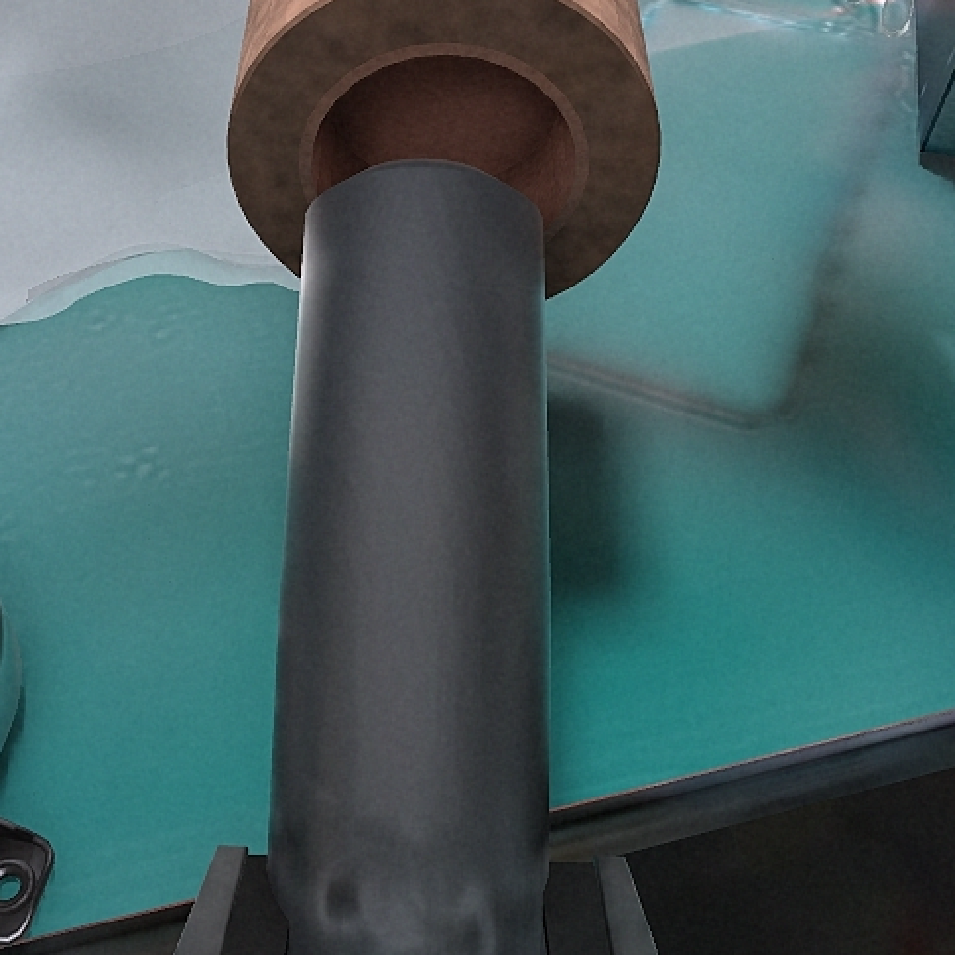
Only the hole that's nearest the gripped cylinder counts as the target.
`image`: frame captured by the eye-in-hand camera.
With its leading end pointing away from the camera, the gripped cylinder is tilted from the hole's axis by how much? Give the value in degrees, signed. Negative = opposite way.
-23
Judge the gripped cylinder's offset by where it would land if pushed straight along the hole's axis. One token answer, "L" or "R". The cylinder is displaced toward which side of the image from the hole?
L
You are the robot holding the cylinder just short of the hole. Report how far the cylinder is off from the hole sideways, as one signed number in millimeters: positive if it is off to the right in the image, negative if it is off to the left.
-3 mm
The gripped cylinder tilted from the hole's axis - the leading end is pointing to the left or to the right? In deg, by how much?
right, 1°
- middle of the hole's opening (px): [443, 172]
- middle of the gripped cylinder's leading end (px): [425, 198]
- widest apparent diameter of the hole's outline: 265 px
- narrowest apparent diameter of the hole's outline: 214 px
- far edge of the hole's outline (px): [442, 270]
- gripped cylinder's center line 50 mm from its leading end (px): [417, 502]
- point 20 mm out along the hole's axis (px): [443, 255]
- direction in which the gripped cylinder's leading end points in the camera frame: [0.03, -0.97, 0.24]
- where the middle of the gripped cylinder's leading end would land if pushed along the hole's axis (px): [425, 170]
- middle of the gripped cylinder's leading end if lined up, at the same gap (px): [443, 201]
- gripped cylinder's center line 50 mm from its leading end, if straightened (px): [423, 441]
